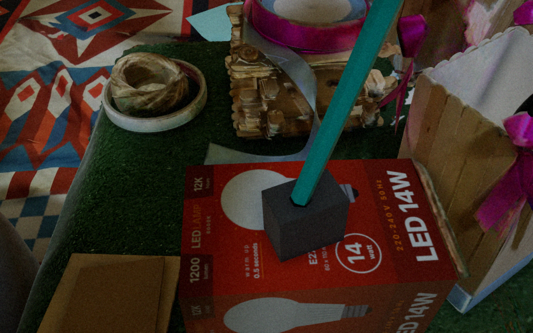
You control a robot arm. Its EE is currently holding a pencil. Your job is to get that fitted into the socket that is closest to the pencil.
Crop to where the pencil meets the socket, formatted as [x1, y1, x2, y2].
[250, 140, 350, 240]
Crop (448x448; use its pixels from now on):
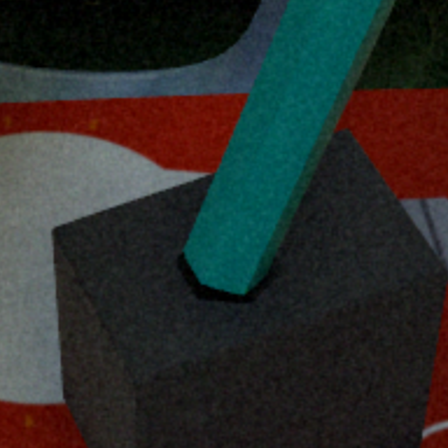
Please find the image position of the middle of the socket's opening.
(228,264)
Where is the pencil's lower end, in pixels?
(223,266)
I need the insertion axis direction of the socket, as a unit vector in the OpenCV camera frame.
[0.03, 0.68, 0.73]
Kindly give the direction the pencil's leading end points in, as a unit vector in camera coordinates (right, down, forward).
[-0.24, 0.70, 0.67]
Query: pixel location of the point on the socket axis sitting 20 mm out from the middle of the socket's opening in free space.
(233,113)
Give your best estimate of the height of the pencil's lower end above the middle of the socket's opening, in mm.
3 mm
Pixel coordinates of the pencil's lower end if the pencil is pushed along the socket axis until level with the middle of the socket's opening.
(222,284)
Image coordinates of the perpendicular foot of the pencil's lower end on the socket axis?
(229,246)
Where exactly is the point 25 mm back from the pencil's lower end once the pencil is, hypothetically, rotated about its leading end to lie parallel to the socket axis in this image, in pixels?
(229,68)
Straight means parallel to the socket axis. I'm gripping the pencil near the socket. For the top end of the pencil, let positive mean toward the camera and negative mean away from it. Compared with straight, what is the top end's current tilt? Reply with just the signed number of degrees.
-5
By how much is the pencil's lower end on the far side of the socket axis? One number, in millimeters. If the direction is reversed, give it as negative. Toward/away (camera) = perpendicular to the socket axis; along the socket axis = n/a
-2
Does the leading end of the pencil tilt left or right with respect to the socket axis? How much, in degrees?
Left, 16 degrees
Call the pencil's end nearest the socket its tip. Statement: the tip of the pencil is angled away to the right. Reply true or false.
false
